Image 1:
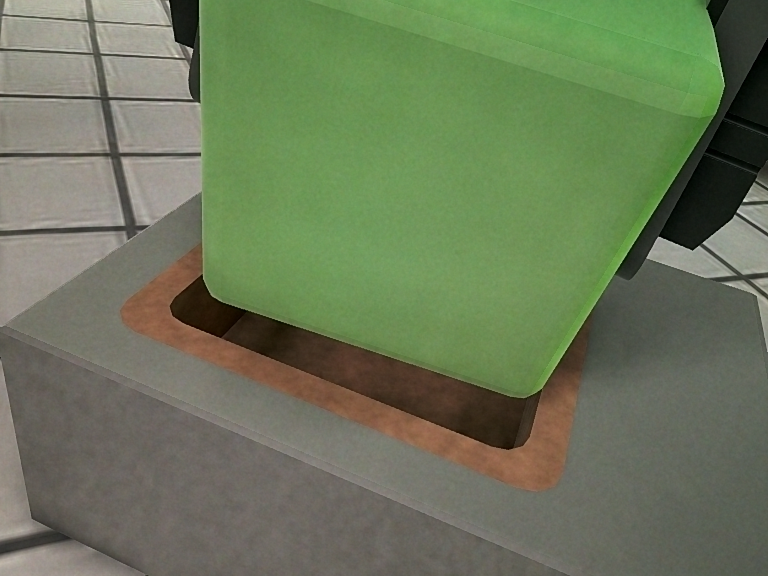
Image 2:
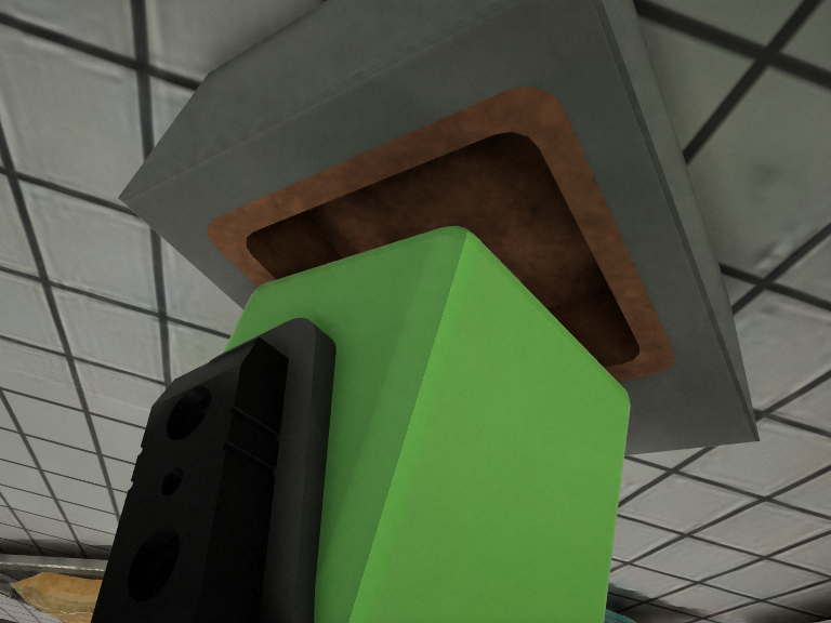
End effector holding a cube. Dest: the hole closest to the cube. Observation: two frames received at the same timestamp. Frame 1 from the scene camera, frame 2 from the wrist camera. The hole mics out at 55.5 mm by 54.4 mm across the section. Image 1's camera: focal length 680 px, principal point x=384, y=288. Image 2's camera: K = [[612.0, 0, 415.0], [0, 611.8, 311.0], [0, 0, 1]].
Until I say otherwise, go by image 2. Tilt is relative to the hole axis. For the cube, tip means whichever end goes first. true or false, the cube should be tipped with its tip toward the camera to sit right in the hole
false
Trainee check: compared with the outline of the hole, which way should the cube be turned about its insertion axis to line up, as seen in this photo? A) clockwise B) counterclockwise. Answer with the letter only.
A
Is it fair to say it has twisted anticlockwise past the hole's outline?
Yes
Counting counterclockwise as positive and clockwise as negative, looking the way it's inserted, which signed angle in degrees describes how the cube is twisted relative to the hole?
8°
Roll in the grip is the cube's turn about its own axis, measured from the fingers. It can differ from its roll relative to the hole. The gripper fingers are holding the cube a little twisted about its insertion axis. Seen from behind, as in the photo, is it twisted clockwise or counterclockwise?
Counterclockwise
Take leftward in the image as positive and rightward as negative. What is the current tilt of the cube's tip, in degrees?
-6°
